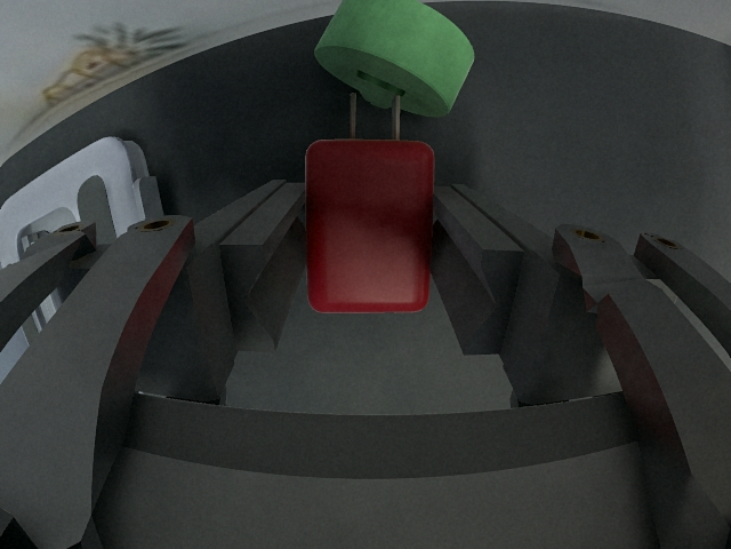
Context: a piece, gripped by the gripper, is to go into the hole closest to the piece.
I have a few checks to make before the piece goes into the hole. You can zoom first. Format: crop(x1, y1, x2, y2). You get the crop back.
crop(170, 0, 470, 300)
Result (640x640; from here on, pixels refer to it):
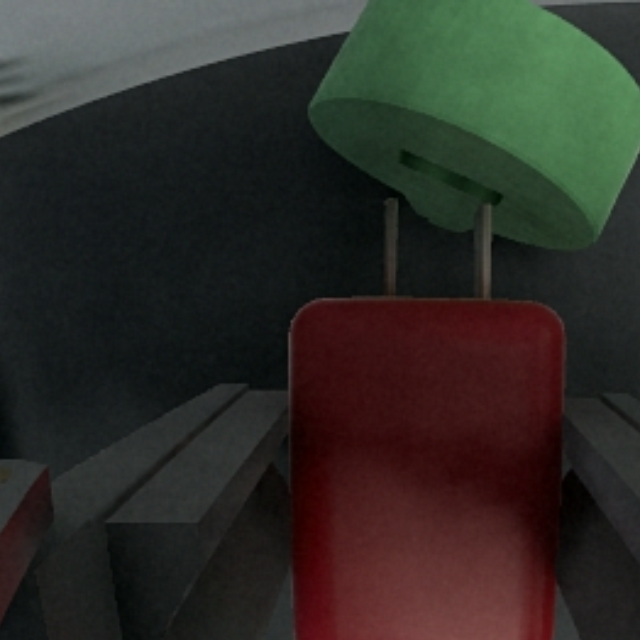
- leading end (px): [437, 203]
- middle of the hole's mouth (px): [450, 178]
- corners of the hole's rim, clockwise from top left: [399, 148], [504, 195], [497, 207], [399, 163]
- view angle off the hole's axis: 74°
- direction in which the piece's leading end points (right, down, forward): [0.01, -0.97, -0.26]
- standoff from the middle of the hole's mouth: 4.8 mm
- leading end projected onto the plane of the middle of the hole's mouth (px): [451, 174]
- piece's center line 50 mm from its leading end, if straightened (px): [286, 527]
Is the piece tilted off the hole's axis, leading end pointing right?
no
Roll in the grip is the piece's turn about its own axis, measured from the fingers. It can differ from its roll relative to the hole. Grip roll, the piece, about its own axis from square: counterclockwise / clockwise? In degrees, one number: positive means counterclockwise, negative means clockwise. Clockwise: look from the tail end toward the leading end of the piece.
-3
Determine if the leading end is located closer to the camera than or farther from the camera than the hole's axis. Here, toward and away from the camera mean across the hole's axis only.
closer
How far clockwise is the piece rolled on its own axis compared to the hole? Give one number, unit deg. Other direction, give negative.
+1
